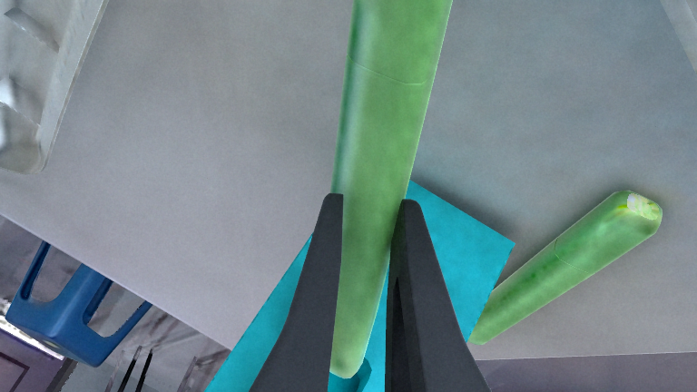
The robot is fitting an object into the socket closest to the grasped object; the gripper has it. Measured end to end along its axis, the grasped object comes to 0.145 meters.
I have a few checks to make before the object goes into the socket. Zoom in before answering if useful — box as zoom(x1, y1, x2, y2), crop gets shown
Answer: zoom(240, 232, 400, 392)
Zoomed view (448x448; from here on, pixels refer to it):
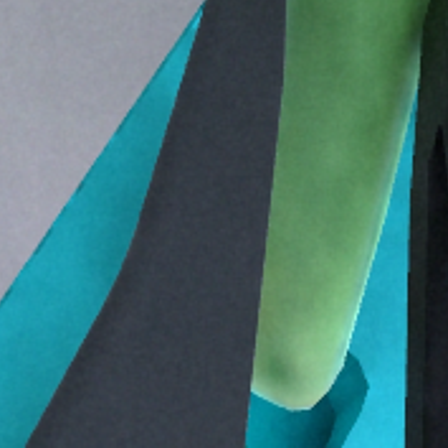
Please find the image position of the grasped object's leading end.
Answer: (273, 365)
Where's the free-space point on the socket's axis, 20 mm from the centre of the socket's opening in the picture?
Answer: (308, 341)
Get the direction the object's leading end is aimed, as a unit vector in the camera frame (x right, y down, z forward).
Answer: [-0.10, 0.67, 0.74]
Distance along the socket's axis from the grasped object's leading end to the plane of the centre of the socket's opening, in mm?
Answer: Can't tell exactly from nearly end-on: probably 0 to 13 mm. A look from the side would settle it.
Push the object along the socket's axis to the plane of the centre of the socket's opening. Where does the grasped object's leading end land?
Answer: (261, 379)
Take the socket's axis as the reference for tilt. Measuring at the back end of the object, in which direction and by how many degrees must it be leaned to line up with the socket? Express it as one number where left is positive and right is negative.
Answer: -4°
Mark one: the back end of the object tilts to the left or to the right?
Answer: left
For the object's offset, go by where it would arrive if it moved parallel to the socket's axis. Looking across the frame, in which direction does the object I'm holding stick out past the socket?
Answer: To the left.
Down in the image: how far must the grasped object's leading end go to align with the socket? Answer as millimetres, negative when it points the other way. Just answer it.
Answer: 0
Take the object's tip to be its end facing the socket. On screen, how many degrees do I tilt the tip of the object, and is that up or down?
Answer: 16°, up
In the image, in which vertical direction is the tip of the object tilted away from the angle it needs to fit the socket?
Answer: Down
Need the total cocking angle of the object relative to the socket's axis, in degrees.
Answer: 16
